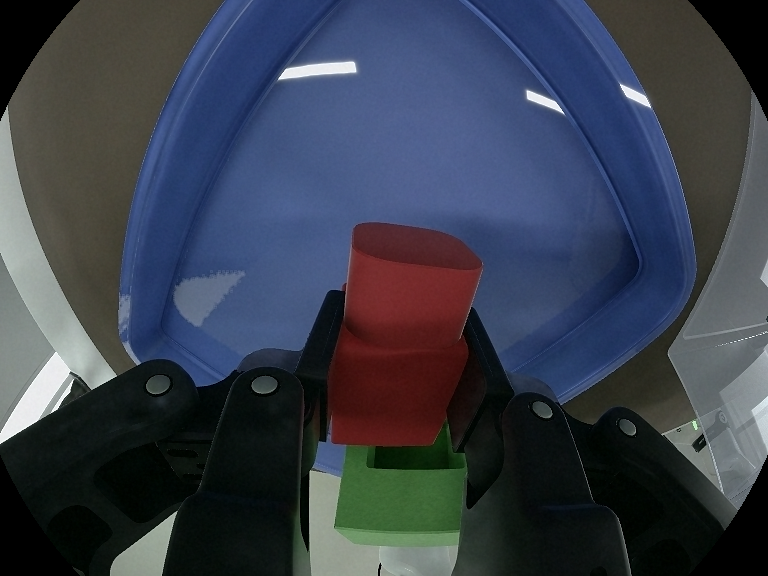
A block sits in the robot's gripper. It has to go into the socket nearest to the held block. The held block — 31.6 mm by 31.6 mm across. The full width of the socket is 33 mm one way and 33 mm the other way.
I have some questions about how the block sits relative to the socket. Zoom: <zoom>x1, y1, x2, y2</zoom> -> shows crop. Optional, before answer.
<zoom>160, 140, 530, 510</zoom>
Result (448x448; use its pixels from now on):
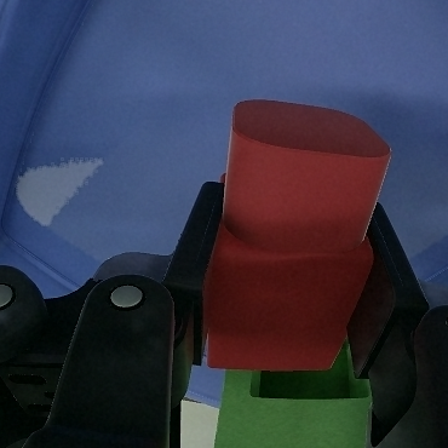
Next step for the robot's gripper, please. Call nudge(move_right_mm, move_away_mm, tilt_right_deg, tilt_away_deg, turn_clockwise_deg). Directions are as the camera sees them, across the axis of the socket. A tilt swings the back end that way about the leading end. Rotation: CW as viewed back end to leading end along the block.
nudge(12.7, -2.1, -9, -8, 8)
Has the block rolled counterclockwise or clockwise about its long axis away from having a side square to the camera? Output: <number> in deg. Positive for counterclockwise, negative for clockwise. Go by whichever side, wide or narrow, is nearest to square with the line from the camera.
14
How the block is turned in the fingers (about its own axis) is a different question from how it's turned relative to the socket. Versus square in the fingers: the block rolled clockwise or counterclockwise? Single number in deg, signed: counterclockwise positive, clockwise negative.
8
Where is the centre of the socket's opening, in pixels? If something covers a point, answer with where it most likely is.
(310, 348)
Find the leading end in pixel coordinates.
(266, 323)
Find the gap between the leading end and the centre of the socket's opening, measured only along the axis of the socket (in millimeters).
10
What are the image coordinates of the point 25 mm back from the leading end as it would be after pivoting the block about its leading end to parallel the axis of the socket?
(262, 264)
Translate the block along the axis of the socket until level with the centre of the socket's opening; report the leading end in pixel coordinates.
(267, 341)
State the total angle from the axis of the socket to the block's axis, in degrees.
12
